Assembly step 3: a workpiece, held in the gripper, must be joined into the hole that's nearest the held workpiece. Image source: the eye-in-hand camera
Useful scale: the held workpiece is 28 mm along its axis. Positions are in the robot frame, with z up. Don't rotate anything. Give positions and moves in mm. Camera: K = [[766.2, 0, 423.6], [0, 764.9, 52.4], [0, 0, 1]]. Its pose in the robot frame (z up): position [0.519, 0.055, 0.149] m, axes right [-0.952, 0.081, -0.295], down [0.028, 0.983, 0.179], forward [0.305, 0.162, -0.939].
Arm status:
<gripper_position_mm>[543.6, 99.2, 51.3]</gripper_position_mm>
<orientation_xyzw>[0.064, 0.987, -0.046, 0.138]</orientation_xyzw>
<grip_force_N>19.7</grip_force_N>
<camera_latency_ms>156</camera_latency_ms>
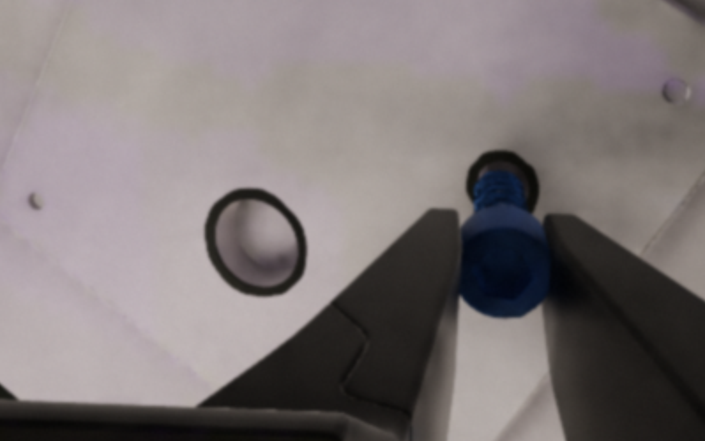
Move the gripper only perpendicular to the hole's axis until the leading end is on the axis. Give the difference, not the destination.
[-0.1, -0.2, 0.0]

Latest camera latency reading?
156 ms

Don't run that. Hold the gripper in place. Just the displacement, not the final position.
[0.0, 0.0, 0.0]
